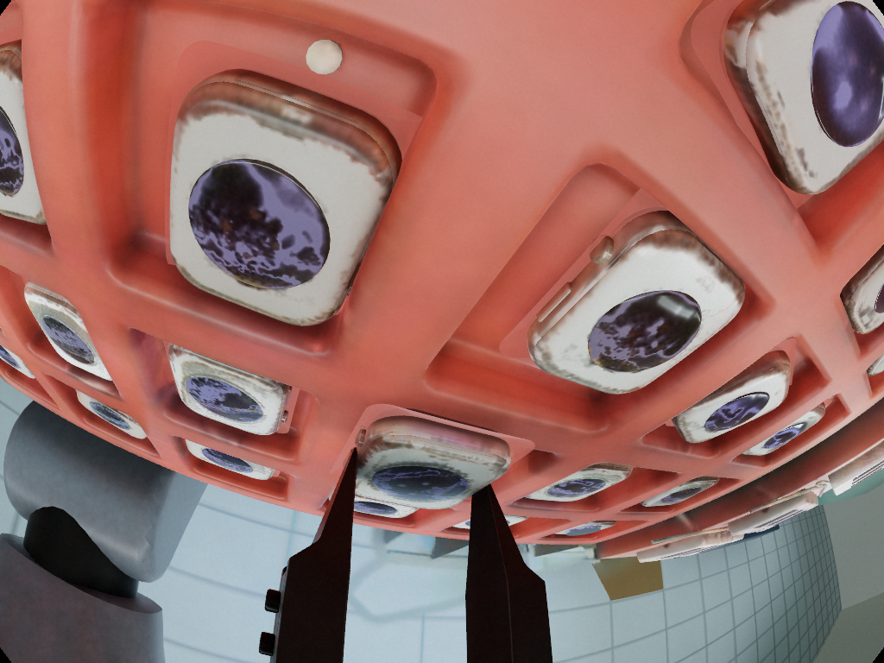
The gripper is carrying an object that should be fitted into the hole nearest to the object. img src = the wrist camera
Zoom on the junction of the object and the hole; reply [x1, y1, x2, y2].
[160, 180, 610, 630]
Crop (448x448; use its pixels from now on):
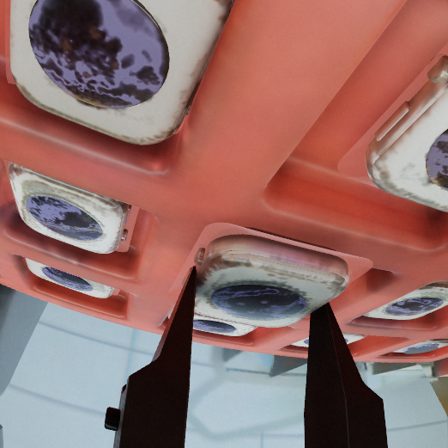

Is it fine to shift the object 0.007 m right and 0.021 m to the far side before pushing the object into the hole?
No. Tilt the object's rear end 4 degrees to the far side, pivoting on its leading end. Then make that move, and push it straight in.
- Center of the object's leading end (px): (260, 271)
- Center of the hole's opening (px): (282, 289)
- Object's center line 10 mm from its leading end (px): (258, 303)
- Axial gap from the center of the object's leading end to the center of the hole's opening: 0.002 m
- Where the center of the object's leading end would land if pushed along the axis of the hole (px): (261, 264)
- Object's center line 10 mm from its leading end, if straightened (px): (258, 304)
